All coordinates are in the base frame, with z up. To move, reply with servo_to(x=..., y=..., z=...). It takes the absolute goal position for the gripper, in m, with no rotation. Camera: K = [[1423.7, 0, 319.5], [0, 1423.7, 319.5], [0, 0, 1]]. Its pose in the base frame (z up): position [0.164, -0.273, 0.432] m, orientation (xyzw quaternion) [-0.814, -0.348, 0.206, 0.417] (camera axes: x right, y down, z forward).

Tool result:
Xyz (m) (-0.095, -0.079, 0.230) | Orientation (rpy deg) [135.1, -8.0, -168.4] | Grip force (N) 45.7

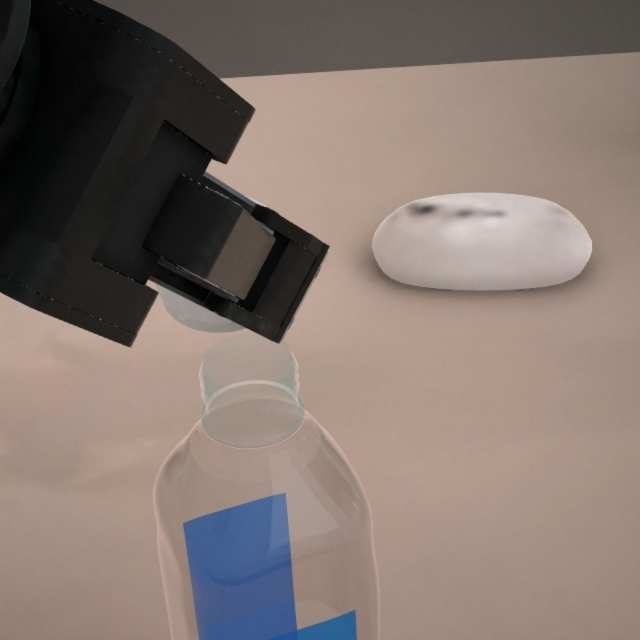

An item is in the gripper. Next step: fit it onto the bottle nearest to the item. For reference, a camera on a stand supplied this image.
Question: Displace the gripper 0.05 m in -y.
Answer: servo_to(x=-0.095, y=-0.129, z=0.230)
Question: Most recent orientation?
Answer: [135.1, -8.0, -168.4]
